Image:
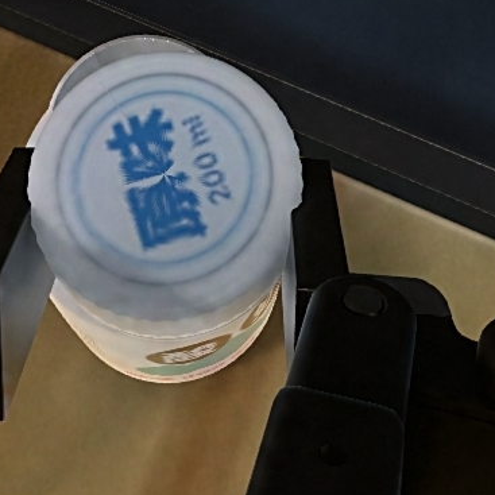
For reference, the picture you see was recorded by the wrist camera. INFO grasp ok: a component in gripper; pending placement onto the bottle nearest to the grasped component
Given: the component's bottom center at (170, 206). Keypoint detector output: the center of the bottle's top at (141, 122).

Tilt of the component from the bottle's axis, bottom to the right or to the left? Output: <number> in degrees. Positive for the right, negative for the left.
0.5

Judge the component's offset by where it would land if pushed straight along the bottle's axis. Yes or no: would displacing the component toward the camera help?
No

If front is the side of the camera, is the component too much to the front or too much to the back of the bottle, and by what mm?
Too much to the front, 18.2 mm.

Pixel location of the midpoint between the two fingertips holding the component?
(171, 207)

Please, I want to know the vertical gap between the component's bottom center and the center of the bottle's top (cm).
1.02 cm

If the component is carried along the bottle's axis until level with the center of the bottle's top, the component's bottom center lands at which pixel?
(173, 222)

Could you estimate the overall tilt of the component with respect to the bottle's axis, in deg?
0.5°
